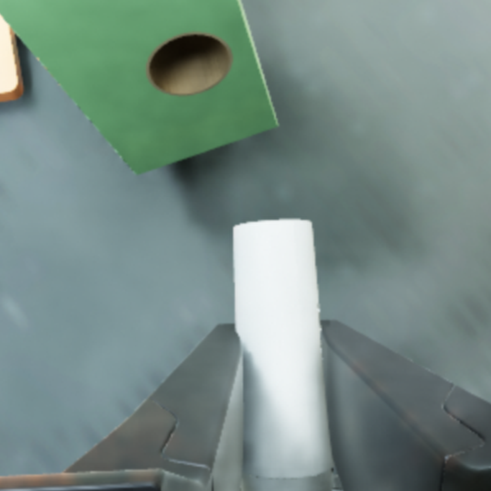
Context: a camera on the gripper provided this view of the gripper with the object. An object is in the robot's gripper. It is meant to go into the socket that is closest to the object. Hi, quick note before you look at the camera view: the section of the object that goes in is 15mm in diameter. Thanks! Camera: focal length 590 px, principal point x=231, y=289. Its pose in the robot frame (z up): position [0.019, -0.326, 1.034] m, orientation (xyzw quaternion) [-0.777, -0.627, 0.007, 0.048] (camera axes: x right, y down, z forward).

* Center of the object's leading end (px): x=272, y=224
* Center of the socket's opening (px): x=189, y=66
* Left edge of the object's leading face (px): x=232, y=227
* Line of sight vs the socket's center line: 49.1 degrees
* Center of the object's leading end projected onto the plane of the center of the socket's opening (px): x=227, y=62
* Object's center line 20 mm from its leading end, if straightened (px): x=301, y=332
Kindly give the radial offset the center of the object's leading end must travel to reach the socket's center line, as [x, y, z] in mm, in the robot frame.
[-0.2, -7.4, 0.8]
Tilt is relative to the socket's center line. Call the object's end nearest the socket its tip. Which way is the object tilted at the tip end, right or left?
Right
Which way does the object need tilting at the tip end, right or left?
Left
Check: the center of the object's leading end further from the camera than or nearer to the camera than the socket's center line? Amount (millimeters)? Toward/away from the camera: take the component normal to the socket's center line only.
1.9 mm further
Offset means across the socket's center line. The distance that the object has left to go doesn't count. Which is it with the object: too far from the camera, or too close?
Too far from the camera, 1.9 mm.
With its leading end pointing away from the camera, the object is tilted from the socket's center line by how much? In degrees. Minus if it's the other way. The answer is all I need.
-18.8
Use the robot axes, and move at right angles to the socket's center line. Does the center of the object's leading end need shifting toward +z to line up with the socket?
Yes
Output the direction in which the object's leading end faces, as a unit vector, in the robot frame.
[-0.99, 0.15, 0.07]
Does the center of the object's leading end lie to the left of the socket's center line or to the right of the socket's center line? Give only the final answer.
Right
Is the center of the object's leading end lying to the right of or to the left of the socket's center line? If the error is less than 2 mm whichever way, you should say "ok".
Right
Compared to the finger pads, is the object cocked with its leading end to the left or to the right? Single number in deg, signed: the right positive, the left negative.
-1.0
